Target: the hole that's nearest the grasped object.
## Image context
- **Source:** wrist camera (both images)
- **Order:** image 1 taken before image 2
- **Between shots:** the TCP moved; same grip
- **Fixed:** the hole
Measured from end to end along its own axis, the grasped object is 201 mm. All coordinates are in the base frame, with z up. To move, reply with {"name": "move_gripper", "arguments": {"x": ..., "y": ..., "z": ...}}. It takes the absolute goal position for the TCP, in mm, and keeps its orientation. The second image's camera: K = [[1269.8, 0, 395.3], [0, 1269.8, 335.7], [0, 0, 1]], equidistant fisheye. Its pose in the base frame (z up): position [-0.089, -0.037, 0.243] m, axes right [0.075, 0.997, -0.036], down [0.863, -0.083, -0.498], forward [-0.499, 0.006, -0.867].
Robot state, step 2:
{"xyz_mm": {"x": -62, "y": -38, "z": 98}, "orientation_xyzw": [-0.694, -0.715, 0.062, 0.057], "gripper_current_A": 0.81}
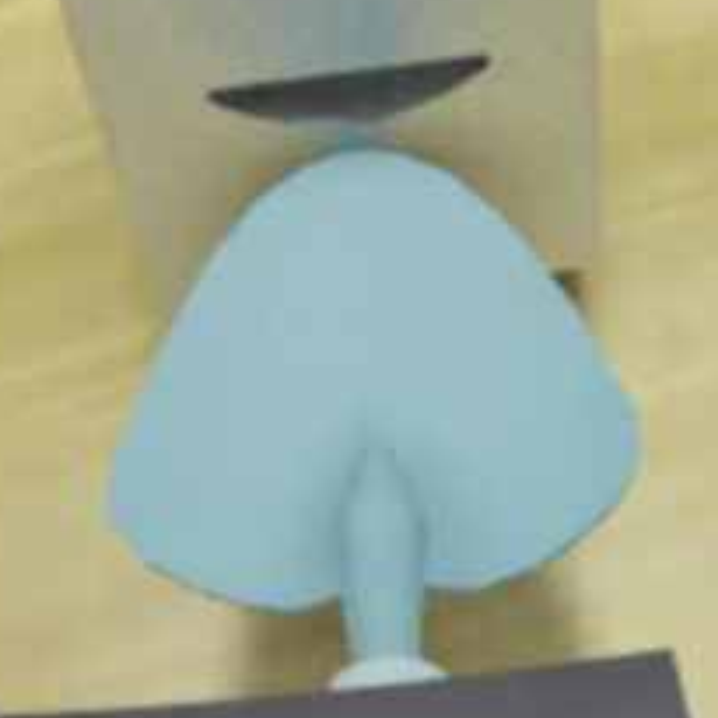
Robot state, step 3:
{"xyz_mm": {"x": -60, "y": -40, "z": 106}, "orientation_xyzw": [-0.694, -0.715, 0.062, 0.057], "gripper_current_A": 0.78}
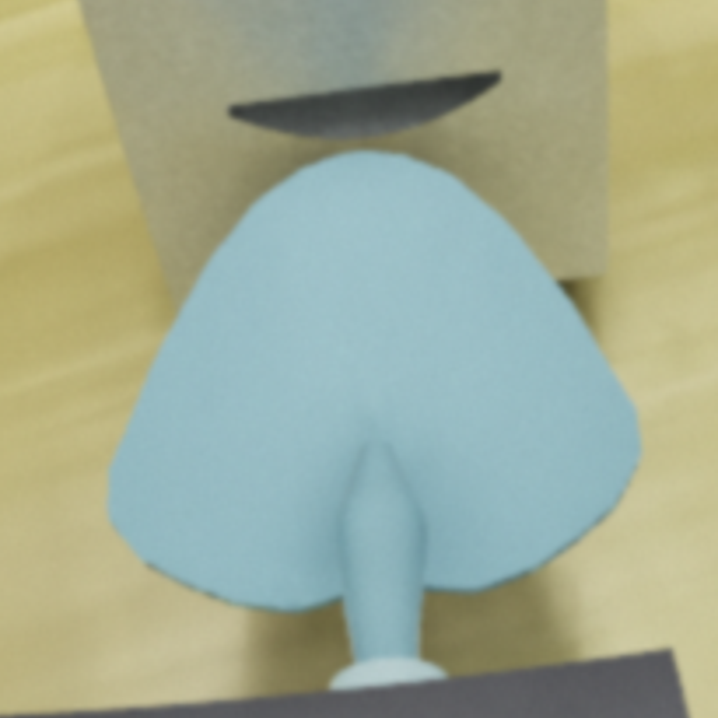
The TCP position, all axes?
{"x": -60, "y": -40, "z": 106}
